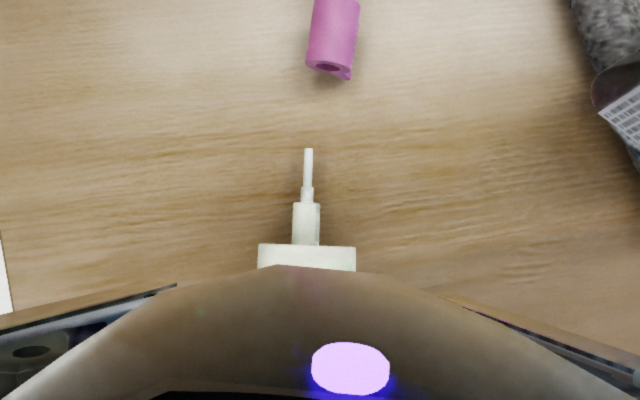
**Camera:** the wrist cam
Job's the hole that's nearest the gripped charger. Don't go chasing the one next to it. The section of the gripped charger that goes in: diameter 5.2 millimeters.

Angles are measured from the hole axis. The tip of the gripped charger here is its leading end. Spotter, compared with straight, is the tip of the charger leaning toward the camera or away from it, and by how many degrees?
Away from the camera, 15°

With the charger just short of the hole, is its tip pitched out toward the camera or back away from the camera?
Back away from the camera

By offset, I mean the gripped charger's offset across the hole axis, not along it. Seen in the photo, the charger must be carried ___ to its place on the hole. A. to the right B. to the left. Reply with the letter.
A

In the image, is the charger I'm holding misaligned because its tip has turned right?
No

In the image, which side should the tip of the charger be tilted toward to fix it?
Right

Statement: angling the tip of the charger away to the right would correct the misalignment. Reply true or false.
true
